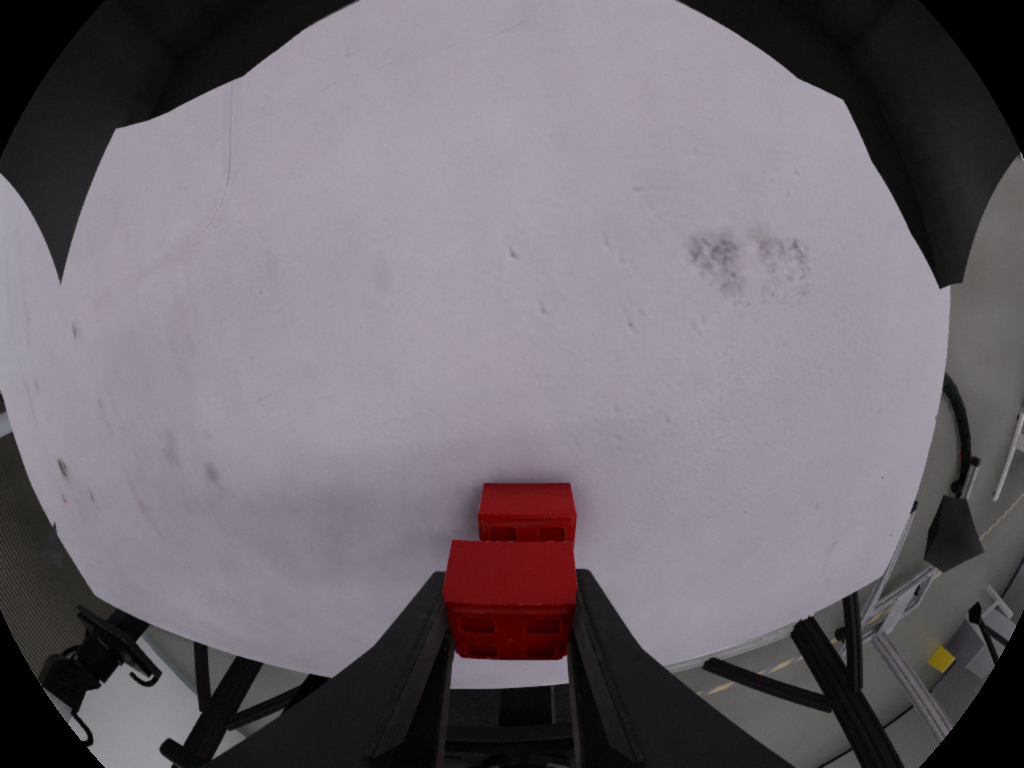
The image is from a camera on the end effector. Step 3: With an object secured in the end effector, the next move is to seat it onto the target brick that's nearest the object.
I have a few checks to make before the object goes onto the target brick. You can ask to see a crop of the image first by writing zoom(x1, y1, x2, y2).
zoom(400, 420, 630, 650)
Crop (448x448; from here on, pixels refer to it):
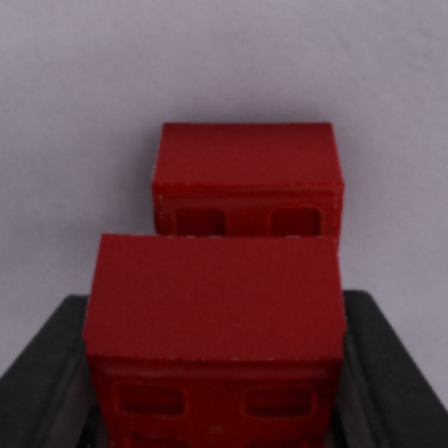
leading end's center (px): (219, 302)
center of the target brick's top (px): (247, 263)
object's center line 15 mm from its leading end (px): (216, 390)
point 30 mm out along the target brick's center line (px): (247, 401)
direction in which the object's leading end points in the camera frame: [0.03, -0.45, 0.89]
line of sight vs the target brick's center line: 42°

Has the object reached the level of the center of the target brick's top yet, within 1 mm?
no
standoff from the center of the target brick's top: 16.9 mm
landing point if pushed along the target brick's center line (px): (222, 230)

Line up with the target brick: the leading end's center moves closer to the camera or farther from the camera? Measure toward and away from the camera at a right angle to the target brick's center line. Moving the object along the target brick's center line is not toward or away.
farther

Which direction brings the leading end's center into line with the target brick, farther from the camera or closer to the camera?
farther

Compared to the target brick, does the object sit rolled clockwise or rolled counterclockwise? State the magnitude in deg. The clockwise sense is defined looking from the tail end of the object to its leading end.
0°

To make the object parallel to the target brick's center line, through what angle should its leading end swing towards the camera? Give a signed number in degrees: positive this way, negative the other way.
-10

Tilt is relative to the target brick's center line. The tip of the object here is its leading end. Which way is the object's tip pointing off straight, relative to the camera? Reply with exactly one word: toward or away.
toward

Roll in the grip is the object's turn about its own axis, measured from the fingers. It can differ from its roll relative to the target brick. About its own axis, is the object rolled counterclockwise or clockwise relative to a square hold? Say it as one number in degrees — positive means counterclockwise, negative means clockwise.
0
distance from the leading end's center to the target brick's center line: 8.4 mm
